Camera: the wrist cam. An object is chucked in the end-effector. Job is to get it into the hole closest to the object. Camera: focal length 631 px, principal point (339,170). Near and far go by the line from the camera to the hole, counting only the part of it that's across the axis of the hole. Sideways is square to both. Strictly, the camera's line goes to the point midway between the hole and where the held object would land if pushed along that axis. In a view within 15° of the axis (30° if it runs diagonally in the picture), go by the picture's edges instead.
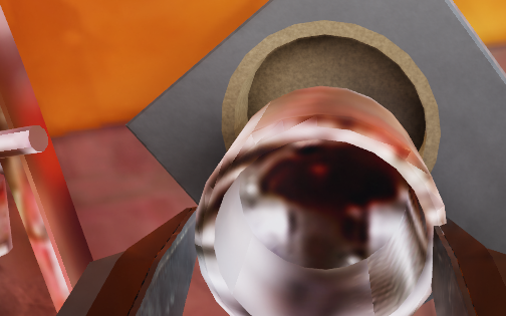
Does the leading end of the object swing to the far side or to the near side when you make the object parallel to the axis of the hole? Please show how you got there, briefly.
Leading end at (324,181)
30 mm back along its center line: (323,218)
If it were straight, that would be at (304,231)
The difference has a component of 18.6 px to the near side
At about 3.82 px/mm, that's 18.6 / 3.82 = 4.9 mm
Its rear end leans asin(4.9 / 30) = 9° that way, so its leading end points to the far side
Answer: near side
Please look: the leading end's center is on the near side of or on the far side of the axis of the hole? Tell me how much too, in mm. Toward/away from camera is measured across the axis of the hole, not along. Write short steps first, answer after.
Leading end at (324,181), hole at (328,132)
Gap along the axis ≈ 7.5 mm
Pushed straight in, it lands at (328,171)
Its miss has a component of 36.4 px to the far side
Scale that way ≈ 3.27 px/mm
Offset = 36.4 / 3.27 = 11.1 mm
Answer: far side, 11.1 mm
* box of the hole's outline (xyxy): [234, 34, 426, 219]
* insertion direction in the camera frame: [0.13, -0.37, 0.92]
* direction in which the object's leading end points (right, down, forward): [-0.02, -0.26, 0.97]
